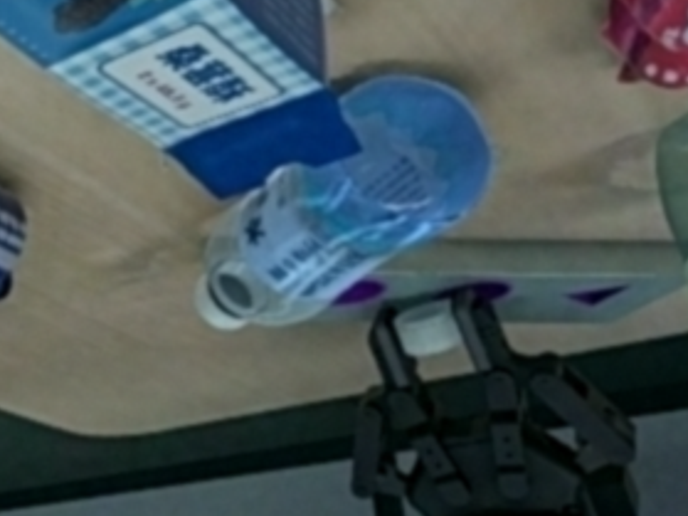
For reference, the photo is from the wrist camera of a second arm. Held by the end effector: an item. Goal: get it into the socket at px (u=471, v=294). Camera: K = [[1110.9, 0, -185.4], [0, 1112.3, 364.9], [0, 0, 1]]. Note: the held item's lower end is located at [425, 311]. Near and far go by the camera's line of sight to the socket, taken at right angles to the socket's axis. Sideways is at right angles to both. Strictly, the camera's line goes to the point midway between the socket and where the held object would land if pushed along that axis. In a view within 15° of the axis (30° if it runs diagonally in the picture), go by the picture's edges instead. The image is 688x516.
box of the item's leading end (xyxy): [393, 299, 458, 324]
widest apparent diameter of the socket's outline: 74 px
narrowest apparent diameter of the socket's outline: 20 px
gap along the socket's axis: 8.8 mm
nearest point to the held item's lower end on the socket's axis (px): [474, 310]
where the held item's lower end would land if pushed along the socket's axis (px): [422, 295]

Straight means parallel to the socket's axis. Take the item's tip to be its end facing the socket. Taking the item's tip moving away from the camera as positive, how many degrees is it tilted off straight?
-34°

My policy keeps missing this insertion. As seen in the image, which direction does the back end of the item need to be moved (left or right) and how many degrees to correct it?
Left, 8 degrees

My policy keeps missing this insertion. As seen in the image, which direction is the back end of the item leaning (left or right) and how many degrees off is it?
Right, 8 degrees
